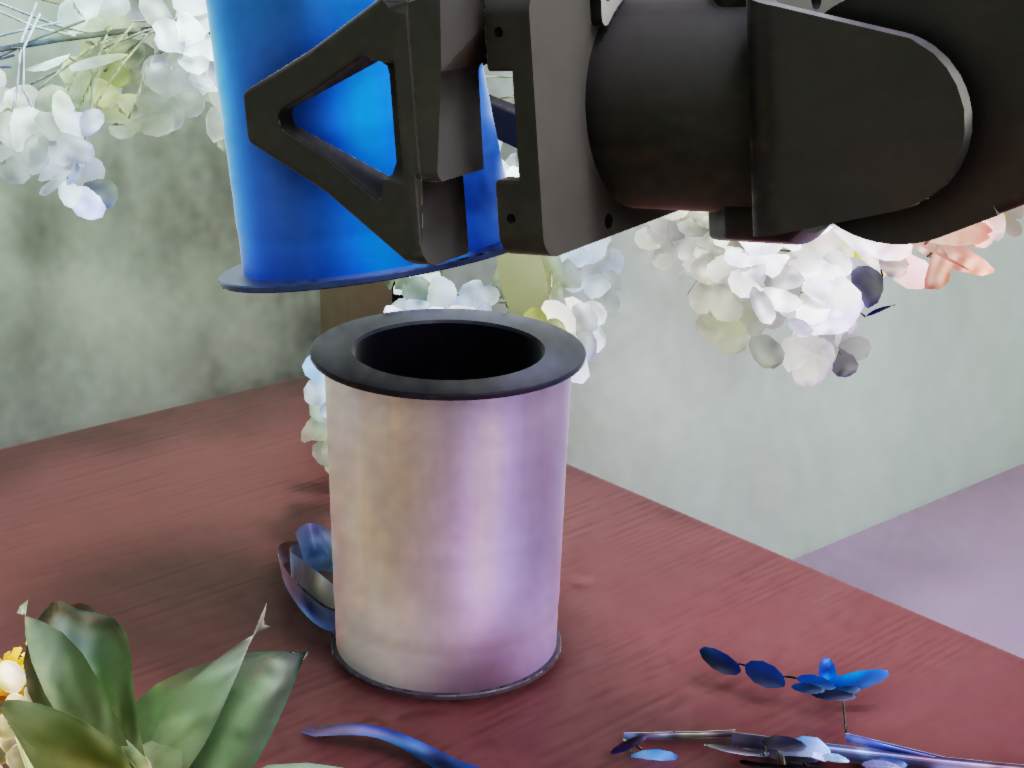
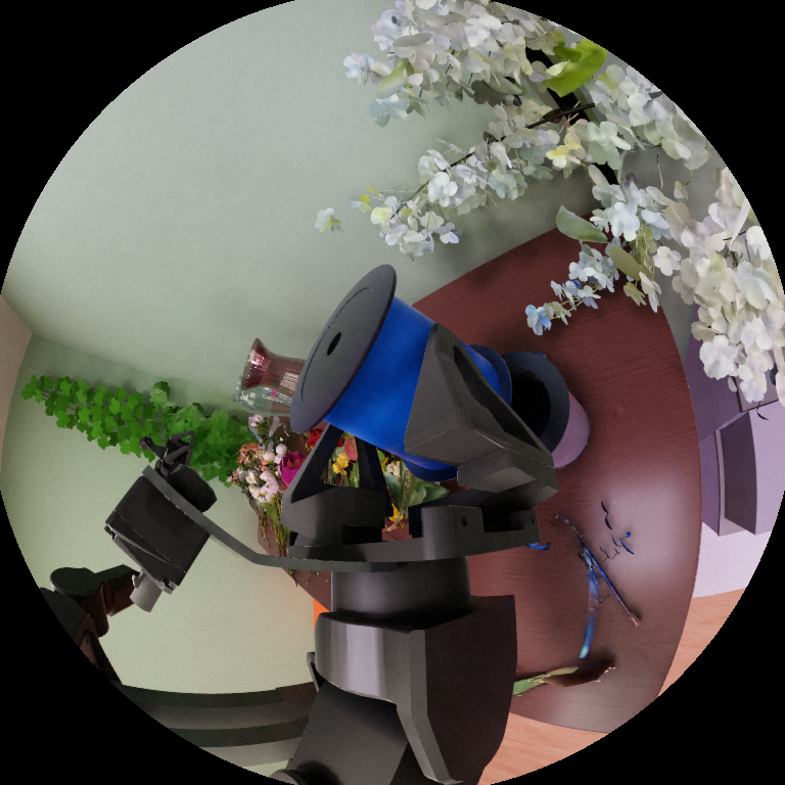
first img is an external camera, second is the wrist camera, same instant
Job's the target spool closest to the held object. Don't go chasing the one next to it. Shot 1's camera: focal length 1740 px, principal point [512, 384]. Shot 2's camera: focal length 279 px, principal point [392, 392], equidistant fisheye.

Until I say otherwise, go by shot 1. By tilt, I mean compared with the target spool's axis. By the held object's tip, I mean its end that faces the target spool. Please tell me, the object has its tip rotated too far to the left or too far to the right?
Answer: Too far to the right.

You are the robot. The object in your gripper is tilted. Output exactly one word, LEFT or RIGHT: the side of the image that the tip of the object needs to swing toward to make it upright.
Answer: LEFT

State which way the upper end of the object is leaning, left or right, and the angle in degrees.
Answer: Left, 9 degrees

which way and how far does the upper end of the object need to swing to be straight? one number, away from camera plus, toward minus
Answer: -7°

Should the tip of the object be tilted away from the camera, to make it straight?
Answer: Yes

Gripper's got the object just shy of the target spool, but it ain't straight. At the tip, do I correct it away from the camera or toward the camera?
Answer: Away

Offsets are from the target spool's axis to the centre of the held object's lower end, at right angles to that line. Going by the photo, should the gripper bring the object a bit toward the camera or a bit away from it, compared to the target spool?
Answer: A bit away from the camera, 18.6 mm.

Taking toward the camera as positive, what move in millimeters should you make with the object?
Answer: -18.6 mm

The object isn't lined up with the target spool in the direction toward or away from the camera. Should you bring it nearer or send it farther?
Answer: Farther

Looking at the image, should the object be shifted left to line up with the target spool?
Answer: No

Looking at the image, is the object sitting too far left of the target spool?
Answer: Yes

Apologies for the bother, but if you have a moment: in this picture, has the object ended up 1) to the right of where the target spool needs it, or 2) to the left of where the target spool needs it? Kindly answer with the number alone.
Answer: 2
